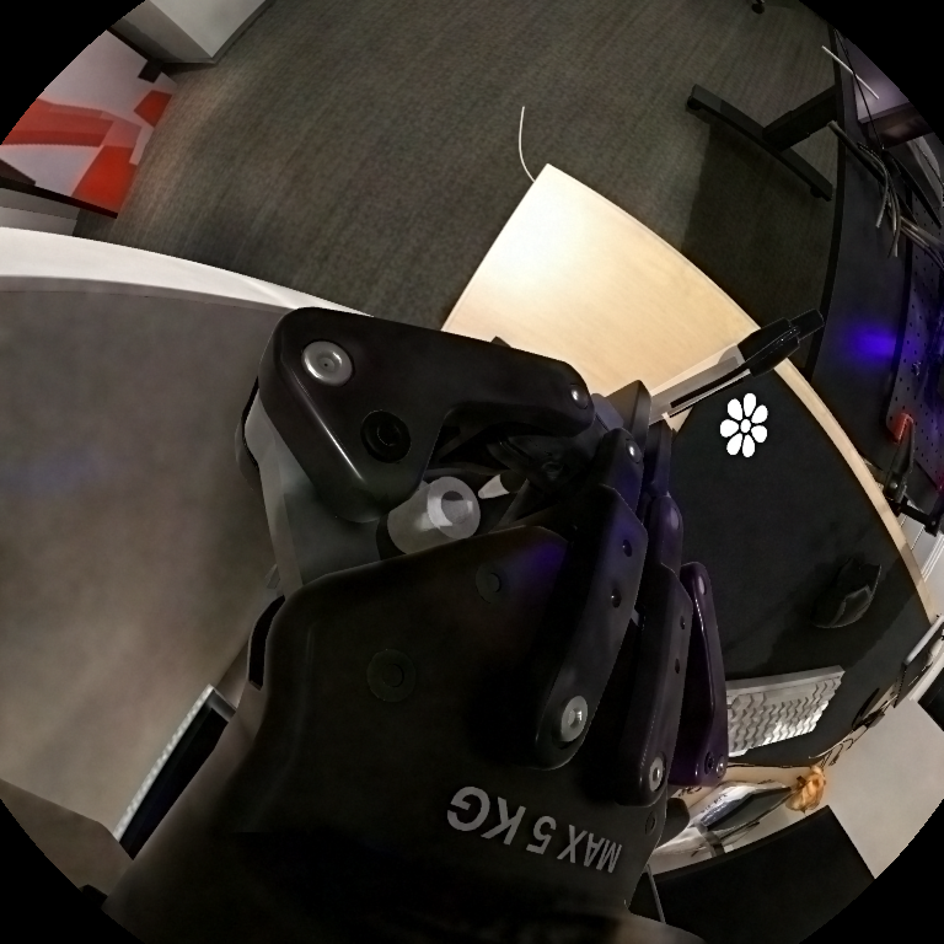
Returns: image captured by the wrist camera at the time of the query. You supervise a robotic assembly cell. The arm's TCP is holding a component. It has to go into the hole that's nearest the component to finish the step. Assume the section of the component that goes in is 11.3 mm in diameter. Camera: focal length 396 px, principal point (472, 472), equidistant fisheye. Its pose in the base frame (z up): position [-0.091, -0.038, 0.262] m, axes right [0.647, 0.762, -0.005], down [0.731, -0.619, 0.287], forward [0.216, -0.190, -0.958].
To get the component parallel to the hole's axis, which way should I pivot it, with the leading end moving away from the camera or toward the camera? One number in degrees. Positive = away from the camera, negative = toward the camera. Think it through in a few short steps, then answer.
If it were straight, the component would be seen about 46° from end-on
It's seen about 47° from end-on
Its back end leans 47 - 46 = 1° away from the camera, so its leading end points toward the camera
So: +1
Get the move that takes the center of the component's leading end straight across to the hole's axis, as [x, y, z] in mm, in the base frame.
[1.4, 1.9, -2.8]
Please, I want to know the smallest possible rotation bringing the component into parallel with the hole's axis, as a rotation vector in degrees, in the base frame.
[1, 0, 0]
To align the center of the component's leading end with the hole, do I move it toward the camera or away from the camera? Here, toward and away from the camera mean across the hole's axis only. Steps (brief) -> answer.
Leading end at (481, 494), hole at (455, 507)
Gap along the axis ≈ 22.9 mm
Pushed straight in, it lands at (449, 509)
Its miss has a component of 5.8 px toward the camera
Scale that way ≈ 1.59 px/mm
Offset = 5.8 / 1.59 = 3.6 mm
So: Away
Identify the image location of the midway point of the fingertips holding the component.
(629, 416)
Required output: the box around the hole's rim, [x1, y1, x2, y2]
[440, 490, 468, 524]
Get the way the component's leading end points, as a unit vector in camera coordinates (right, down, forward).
[-0.64, 0.36, 0.68]
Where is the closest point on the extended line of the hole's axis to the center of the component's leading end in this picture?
(486, 492)
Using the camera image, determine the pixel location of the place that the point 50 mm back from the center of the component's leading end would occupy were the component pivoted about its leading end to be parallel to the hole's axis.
(573, 449)
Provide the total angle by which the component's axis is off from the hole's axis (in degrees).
1°
